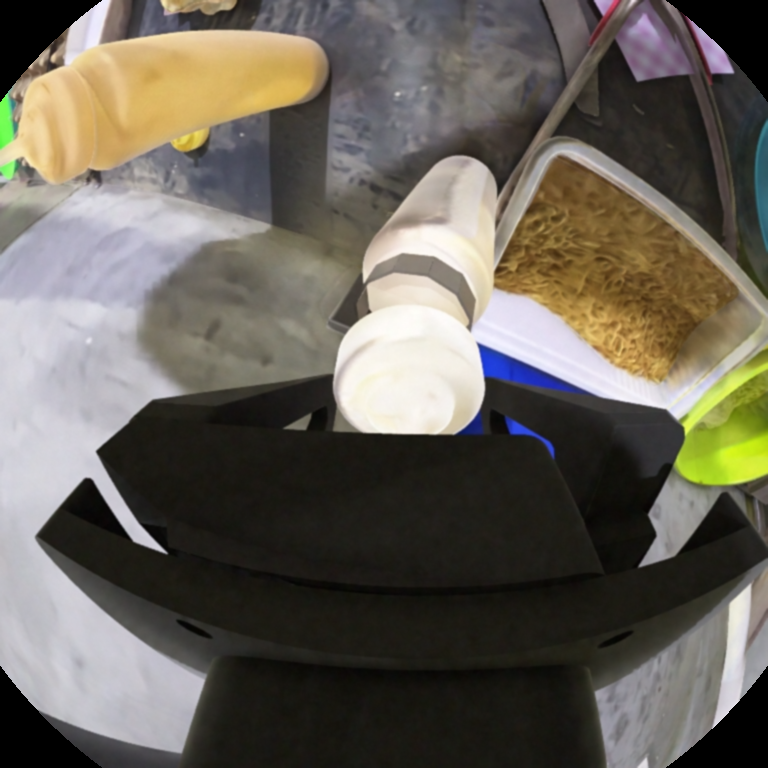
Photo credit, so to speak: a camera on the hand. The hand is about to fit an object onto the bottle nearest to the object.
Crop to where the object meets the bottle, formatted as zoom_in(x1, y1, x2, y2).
zoom_in(310, 260, 550, 500)
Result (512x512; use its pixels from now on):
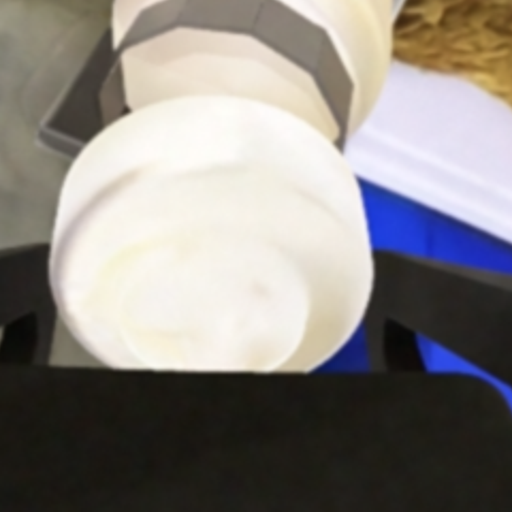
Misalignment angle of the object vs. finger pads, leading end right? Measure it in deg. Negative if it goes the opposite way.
0
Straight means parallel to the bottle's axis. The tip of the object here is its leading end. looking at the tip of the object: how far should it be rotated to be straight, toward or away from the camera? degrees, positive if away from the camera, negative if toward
-7°
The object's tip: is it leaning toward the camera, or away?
away
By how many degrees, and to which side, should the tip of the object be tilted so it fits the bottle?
13° to the right
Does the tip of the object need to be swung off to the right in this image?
Yes.
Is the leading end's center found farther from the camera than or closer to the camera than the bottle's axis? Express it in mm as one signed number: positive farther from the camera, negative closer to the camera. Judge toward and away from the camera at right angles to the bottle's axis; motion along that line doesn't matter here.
3.6
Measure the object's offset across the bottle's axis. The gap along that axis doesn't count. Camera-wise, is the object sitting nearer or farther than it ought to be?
farther
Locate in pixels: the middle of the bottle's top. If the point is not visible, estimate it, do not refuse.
(215, 135)
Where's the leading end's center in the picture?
(212, 227)
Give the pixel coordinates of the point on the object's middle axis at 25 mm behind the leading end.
(212, 342)
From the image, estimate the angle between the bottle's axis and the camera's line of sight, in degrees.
42°
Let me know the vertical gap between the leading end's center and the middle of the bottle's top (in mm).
19.2 mm
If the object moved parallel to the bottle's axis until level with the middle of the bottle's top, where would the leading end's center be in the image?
(236, 157)
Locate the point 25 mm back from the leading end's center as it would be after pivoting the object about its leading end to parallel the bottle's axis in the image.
(172, 343)
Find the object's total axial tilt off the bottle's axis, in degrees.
15°
